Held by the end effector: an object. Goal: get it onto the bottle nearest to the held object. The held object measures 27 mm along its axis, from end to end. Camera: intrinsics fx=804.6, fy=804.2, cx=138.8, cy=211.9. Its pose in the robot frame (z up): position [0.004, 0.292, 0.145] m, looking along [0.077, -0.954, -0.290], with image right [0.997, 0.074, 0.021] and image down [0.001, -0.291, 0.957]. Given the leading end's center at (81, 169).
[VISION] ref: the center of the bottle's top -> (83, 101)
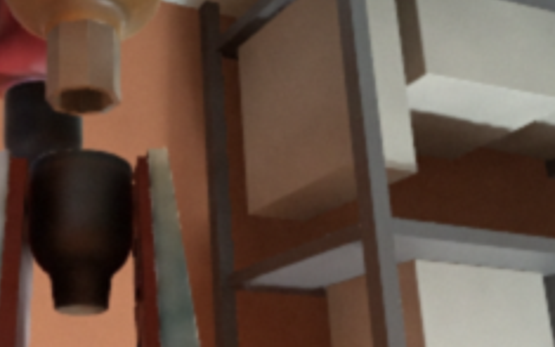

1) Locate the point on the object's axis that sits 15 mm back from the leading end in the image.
(81, 245)
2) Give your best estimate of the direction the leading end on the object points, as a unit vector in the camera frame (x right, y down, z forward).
[-0.02, -0.94, 0.33]
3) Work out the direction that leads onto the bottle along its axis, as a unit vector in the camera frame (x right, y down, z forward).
[-0.02, -0.96, 0.29]
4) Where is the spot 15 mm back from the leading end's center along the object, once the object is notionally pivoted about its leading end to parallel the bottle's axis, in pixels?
(81, 246)
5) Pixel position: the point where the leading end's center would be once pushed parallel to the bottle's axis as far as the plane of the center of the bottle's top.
(81, 90)
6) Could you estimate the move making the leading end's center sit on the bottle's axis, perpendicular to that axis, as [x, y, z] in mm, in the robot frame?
[0.5, -4.9, 0.0]
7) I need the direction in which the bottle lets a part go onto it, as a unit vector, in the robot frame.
[0.00, 0.00, -1.00]
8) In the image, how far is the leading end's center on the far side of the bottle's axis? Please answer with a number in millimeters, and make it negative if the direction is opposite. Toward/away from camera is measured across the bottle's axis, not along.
-4.9
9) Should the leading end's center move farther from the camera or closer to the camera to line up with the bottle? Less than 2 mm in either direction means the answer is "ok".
Farther
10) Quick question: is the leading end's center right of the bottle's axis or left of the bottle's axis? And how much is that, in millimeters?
0.4 mm left
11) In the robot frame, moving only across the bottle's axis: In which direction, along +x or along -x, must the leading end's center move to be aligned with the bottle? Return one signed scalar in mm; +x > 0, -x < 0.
0.5
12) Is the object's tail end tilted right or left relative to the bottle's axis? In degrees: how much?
0°
